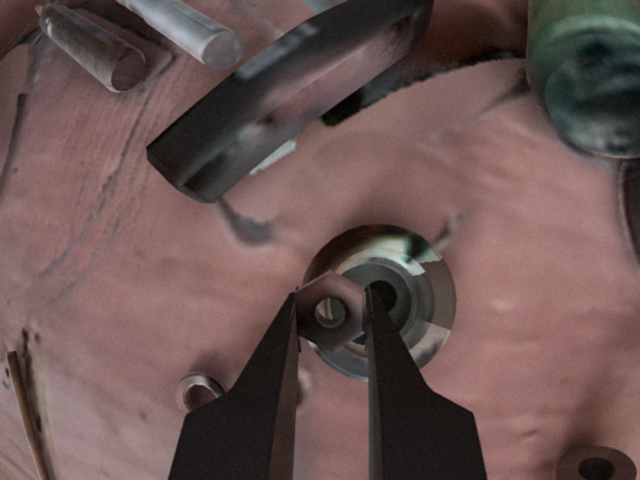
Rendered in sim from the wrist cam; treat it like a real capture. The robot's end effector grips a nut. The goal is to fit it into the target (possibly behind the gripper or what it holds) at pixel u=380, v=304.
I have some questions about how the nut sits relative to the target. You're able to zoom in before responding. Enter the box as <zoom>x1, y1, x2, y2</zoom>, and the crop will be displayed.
<zoom>160, 100, 540, 480</zoom>
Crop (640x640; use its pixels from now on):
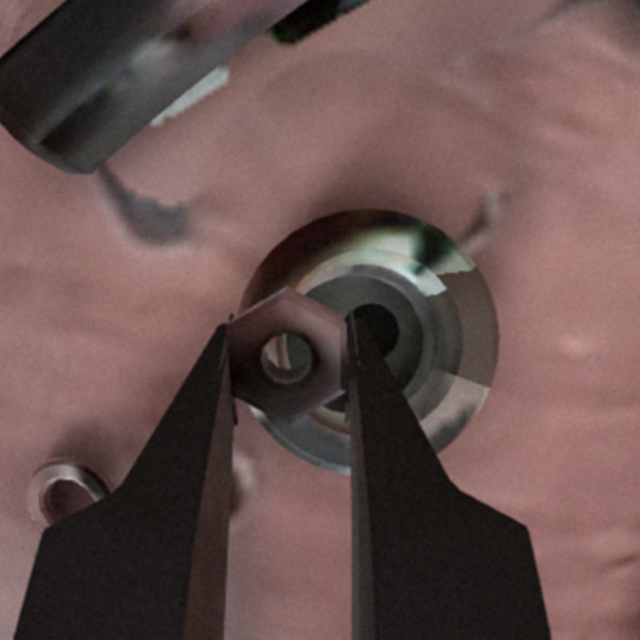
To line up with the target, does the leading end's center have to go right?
yes
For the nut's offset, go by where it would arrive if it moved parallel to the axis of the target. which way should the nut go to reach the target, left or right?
right
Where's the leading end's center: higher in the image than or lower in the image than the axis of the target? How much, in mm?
0.1 mm lower
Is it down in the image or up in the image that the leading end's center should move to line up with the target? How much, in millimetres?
0.1 mm up
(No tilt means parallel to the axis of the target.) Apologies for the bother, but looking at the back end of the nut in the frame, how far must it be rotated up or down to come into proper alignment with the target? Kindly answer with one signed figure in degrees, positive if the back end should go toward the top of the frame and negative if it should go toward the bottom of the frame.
+6.8°
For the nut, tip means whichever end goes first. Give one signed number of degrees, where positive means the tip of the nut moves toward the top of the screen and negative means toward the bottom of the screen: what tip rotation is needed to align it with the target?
-6.8
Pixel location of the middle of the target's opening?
(372, 343)
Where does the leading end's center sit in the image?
(288, 346)
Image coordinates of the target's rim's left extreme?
(278, 344)
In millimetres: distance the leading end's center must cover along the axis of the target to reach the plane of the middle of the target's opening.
Can't tell exactly when looking along the axis: roughly 0 to 10 mm. A side view would help.
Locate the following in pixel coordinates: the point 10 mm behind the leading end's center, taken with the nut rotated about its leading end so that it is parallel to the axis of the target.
(285, 350)
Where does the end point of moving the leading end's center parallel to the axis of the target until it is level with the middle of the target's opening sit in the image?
(289, 345)
